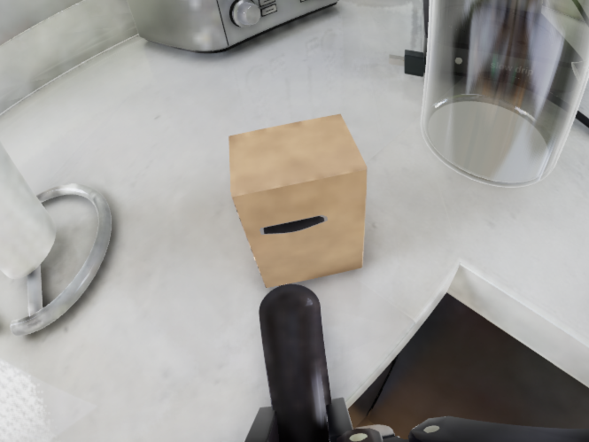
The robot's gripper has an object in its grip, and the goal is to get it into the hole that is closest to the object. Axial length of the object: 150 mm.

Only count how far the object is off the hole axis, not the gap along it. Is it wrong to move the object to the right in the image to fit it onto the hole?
No
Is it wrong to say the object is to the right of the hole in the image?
Yes
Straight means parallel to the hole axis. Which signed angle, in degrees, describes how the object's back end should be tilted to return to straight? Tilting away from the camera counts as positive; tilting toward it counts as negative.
-6°
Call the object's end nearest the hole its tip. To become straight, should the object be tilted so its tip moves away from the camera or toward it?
It should be tilted so its tip moves away from the camera.
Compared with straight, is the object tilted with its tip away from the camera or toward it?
It's tilted with its tip toward the camera.
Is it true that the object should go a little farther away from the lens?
No
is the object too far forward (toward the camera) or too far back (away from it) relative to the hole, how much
too far back, 15.0 mm
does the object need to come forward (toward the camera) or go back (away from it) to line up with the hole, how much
forward, 15.0 mm
